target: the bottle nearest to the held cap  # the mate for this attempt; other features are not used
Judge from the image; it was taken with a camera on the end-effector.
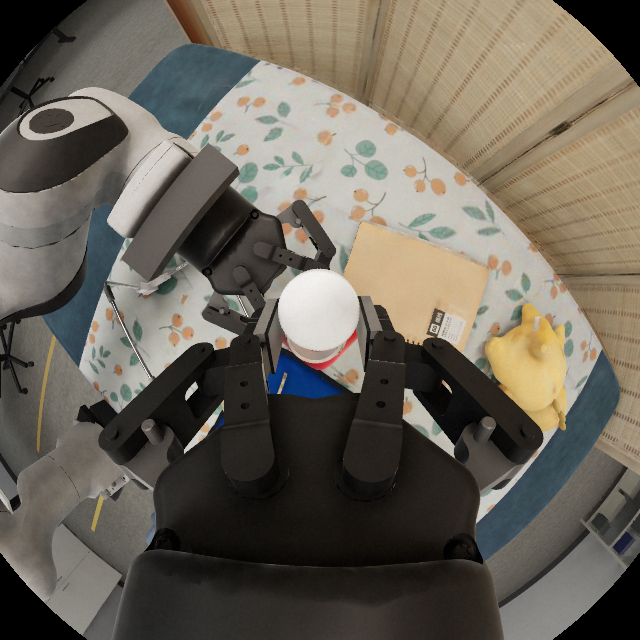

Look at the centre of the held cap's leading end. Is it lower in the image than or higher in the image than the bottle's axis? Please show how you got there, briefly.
Leading end at [319, 306], bottle at [315, 335]
Gap along the axis ≈ 6.1 mm
Pushed straight on, it lands at [319, 305]
Its miss has a component of 30.0 px up in the image
Scale that way ≈ 1.75 px/mm
Offset = 30.0 / 1.75 = 17.1 mm
Answer: higher
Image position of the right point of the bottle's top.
[344, 335]
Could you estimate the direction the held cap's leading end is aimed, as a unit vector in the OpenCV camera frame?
[0.02, -0.22, 0.98]
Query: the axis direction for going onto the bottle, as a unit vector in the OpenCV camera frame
[0.03, -0.11, 0.99]
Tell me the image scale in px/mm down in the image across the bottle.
1.7
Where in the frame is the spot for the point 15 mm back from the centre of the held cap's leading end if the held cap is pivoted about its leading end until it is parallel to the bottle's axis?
[318, 308]
